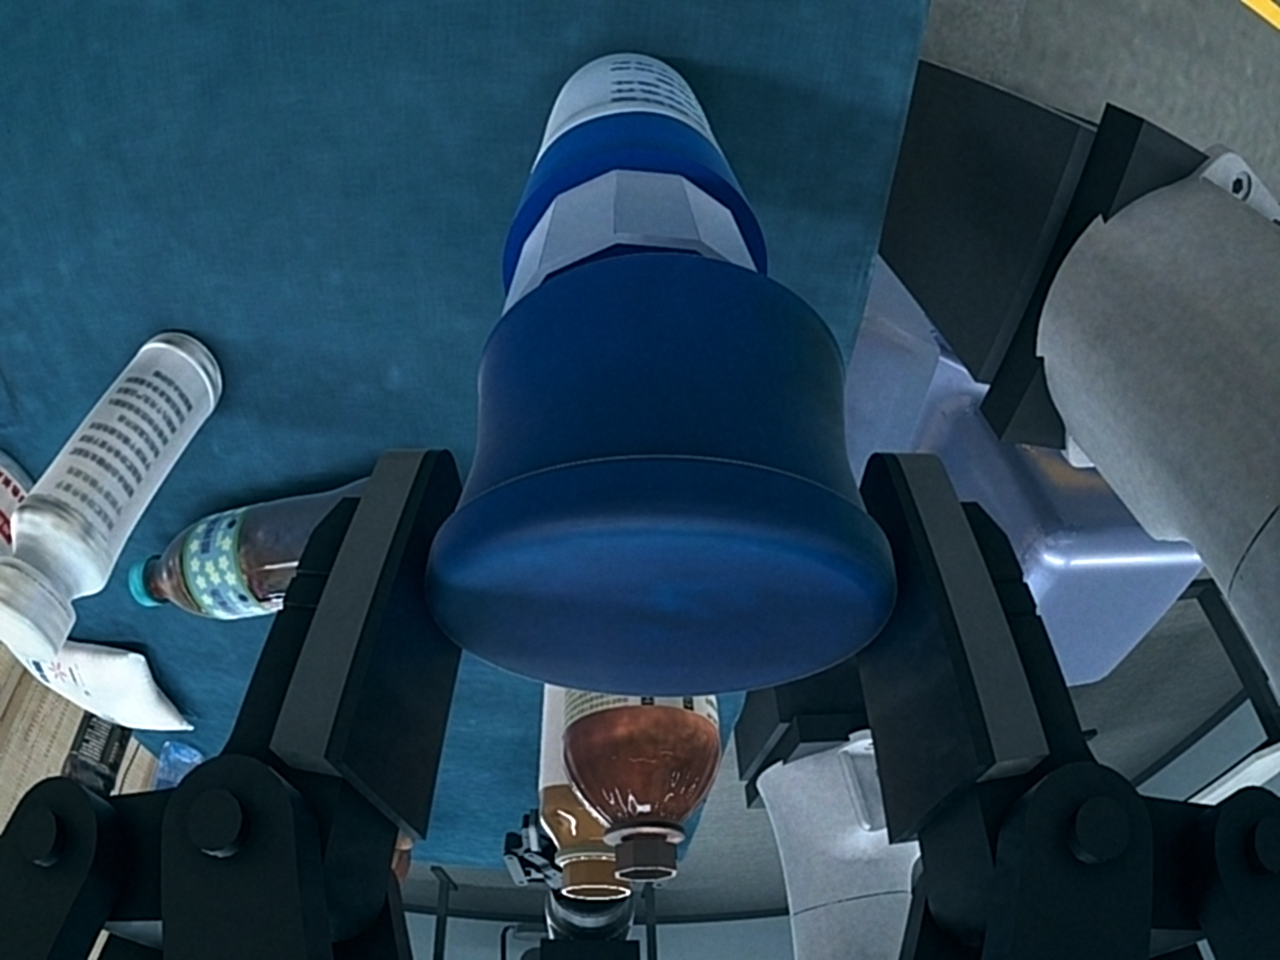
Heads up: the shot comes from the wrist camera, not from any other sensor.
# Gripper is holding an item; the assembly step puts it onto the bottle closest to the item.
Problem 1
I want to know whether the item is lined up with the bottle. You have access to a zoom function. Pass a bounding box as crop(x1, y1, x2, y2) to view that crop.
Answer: crop(280, 110, 1020, 850)
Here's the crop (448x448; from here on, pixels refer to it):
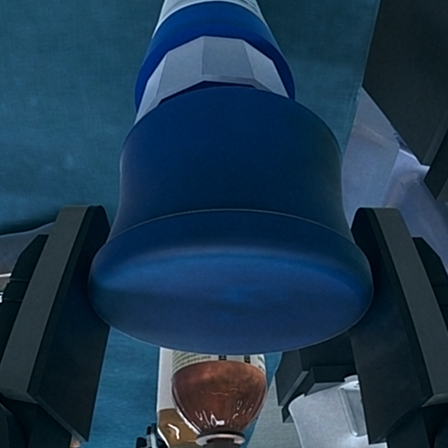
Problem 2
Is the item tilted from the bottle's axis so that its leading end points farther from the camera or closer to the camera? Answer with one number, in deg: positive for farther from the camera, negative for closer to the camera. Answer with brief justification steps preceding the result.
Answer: Leading end at [231, 174]
30 mm back along its center line: [230, 309]
If it were straight, that would be at [241, 287]
The difference has a component of 24.6 px farther from the camera
At about 3.62 px/mm, that's 24.6 / 3.62 = 6.8 mm
Its back end leans asin(6.8 / 30) = 13° that way, so its leading end points closer to the camera
Answer: -13
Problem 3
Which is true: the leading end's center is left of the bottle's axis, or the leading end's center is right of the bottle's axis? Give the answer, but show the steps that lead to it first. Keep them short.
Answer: Leading end at [231, 174], bottle at [218, 156]
Gap along the axis ≈ 6.8 mm
Pushed straight on, it lands at [229, 157]
Its miss has a component of 10.8 px right
Scale that way ≈ 4.47 px/mm
Offset = 10.8 / 4.47 = 2.4 mm
Answer: Right
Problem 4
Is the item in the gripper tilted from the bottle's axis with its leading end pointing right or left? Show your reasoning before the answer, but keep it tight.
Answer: Leading end at [231, 174]
30 mm back along its center line: [230, 309]
If it were straight, that would be at [241, 287]
The difference has a component of 12.5 px left
At about 6.14 px/mm, that's 12.5 / 6.14 = 2.0 mm
Its back end leans asin(2.0 / 30) = 4° that way, so its leading end points right
Answer: Right
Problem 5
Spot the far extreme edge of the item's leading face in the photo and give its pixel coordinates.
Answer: [235, 234]
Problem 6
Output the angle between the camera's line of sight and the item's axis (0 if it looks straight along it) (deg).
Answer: 49°
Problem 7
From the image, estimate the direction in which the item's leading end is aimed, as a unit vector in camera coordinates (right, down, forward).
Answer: [0.02, -0.83, 0.56]
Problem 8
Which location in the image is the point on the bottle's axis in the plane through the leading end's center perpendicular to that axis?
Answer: [219, 173]
